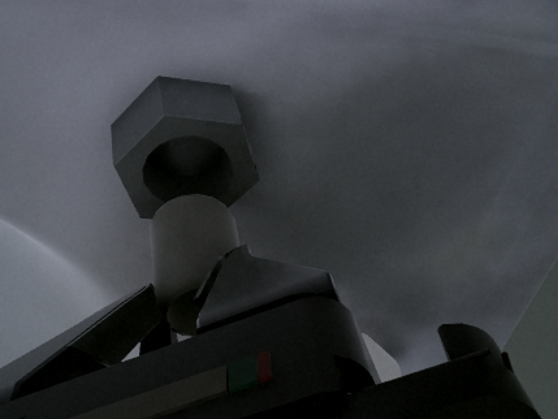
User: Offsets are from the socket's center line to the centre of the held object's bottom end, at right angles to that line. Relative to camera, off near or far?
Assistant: Far
